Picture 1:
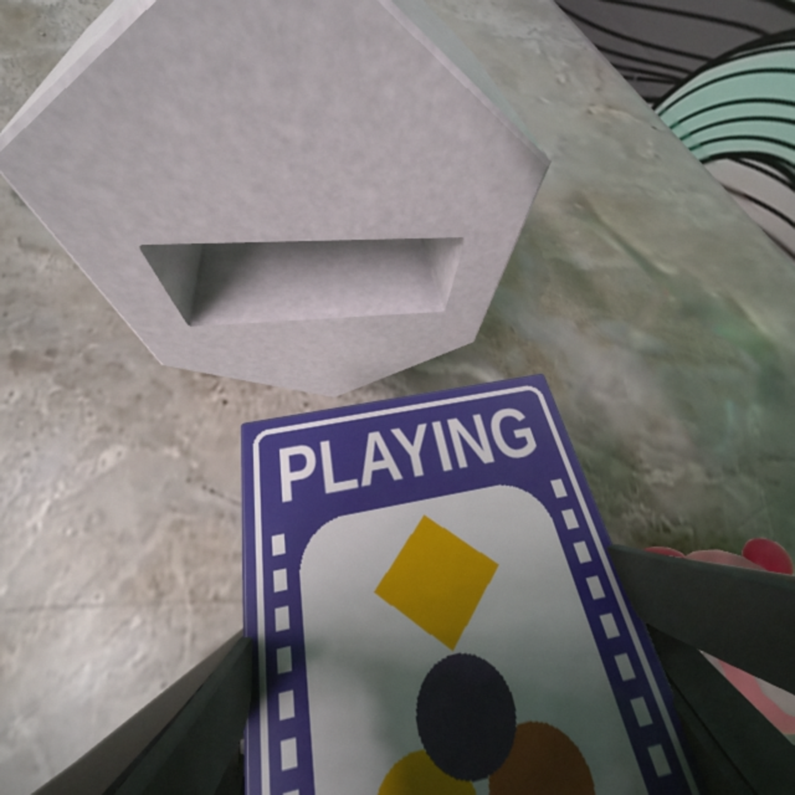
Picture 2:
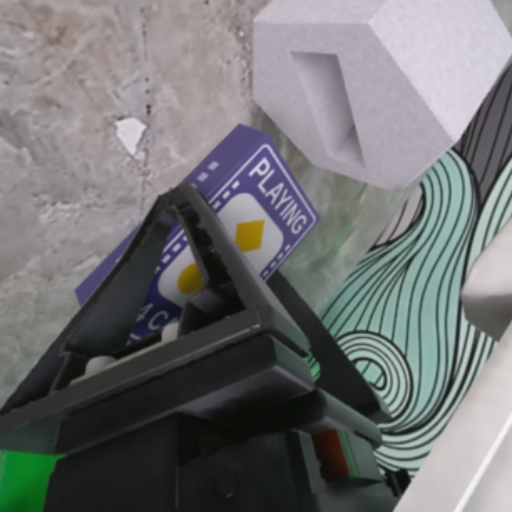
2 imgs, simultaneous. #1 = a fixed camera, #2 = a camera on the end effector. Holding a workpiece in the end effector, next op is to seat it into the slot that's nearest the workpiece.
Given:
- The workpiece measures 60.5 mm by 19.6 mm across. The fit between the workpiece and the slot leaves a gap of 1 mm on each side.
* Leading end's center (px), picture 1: (397, 413)
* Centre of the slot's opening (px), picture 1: (319, 284)
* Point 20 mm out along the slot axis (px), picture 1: (324, 356)
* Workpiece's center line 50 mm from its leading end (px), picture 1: (454, 694)
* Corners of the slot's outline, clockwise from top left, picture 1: (136, 244), (466, 237), (444, 311), (188, 326)
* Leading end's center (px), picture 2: (283, 174)
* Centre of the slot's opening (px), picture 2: (332, 115)
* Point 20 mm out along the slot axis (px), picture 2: (305, 148)
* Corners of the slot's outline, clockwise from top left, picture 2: (290, 50), (337, 54), (366, 169), (328, 157)
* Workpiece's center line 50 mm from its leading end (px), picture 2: (207, 257)
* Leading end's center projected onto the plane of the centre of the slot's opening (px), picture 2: (316, 133)
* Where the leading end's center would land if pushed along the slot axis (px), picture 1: (380, 320)
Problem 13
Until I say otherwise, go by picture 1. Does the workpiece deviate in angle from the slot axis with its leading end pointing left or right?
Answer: Left
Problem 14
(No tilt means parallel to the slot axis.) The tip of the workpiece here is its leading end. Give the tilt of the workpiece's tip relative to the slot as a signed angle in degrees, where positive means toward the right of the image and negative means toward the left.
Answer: -2°
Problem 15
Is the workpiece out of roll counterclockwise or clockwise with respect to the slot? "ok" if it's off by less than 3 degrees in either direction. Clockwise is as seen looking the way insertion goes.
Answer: Counterclockwise
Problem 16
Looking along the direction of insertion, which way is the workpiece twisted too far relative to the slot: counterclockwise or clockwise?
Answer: counterclockwise
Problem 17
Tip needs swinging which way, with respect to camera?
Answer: Away from the camera.
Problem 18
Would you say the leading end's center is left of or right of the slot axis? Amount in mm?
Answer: Right, 13 mm
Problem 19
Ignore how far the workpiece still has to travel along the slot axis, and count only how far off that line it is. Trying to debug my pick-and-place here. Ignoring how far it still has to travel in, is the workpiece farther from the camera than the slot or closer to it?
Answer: Farther
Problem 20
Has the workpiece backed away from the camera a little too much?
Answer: Yes
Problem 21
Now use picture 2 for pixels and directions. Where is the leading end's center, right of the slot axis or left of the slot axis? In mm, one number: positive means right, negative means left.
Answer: 0
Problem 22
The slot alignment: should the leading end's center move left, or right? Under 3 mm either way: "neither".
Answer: neither
